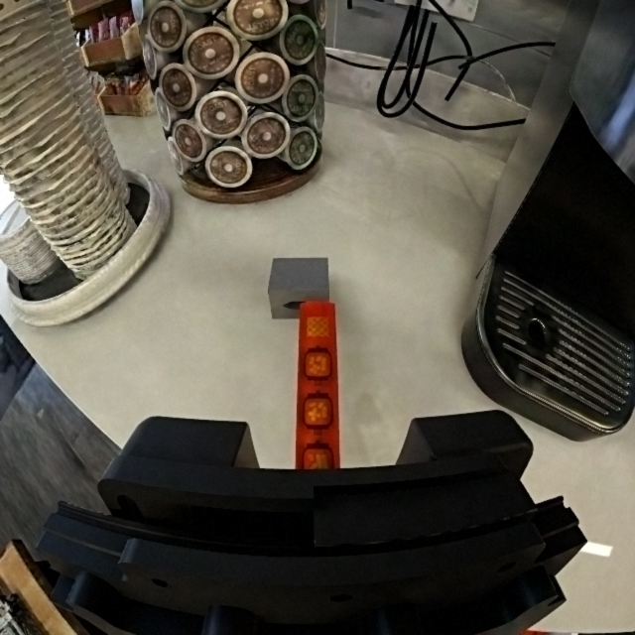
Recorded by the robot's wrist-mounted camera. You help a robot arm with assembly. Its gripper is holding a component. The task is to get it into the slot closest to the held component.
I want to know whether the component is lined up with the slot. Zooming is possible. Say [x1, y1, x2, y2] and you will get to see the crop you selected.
[220, 210, 410, 400]
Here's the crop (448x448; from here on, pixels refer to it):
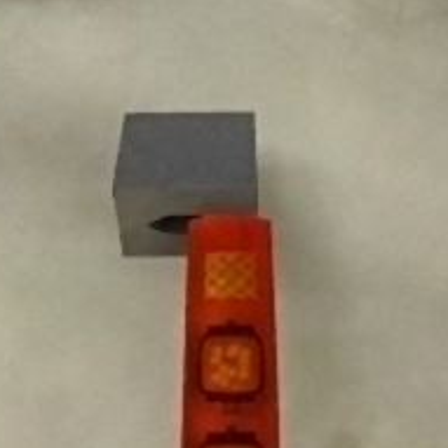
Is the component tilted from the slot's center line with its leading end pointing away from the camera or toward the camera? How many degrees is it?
Toward, 10°
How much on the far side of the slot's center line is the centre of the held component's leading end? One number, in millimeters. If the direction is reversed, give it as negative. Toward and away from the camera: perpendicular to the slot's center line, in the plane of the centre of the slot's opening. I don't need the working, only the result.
-9.6
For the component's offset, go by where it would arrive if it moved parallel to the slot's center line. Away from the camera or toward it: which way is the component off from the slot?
toward
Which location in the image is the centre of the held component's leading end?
[229, 219]
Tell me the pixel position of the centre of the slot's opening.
[189, 224]
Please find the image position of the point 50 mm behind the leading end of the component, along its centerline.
[230, 393]
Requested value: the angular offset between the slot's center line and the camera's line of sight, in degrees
45°
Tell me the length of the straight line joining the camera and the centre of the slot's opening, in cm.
21.9 cm
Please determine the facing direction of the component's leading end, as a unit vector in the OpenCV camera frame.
[0.00, -0.84, 0.54]
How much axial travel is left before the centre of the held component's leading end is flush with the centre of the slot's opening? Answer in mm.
7.3 mm
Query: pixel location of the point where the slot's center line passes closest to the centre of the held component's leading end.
[188, 243]
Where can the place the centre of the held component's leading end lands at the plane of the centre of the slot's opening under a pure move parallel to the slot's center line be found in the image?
[229, 200]
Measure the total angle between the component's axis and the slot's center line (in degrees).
10°
